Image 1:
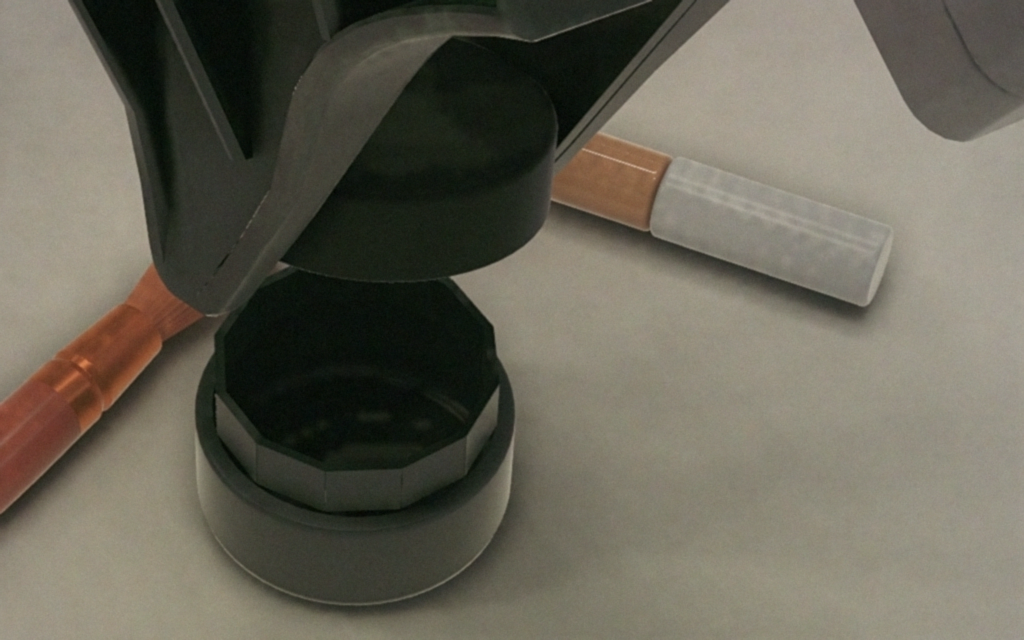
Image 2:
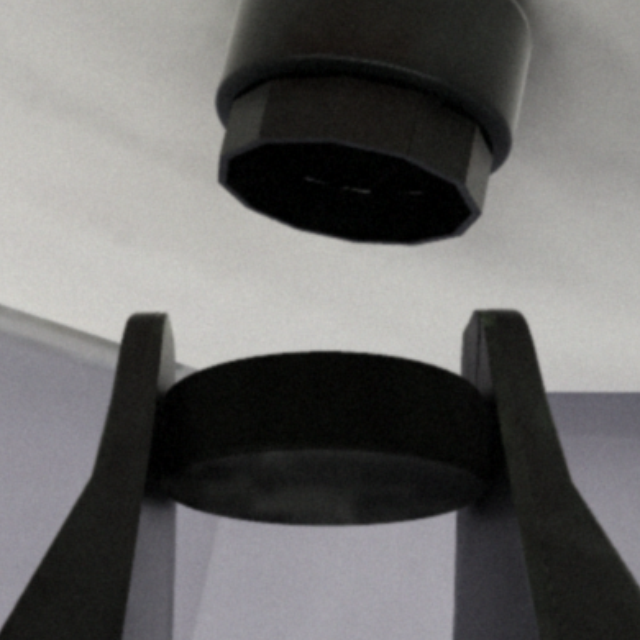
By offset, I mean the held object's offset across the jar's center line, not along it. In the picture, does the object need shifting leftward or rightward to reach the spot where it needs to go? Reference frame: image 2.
It needs shifting leftward.
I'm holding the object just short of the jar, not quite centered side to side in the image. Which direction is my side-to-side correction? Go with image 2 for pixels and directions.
Leftward.
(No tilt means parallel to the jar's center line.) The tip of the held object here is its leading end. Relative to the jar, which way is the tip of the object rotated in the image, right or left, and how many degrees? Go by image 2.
Left, 11.8 degrees
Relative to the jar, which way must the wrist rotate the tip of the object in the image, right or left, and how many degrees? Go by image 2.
Right, 11.8 degrees
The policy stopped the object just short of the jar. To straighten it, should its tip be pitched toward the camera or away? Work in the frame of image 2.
Its tip should be pitched toward the camera.
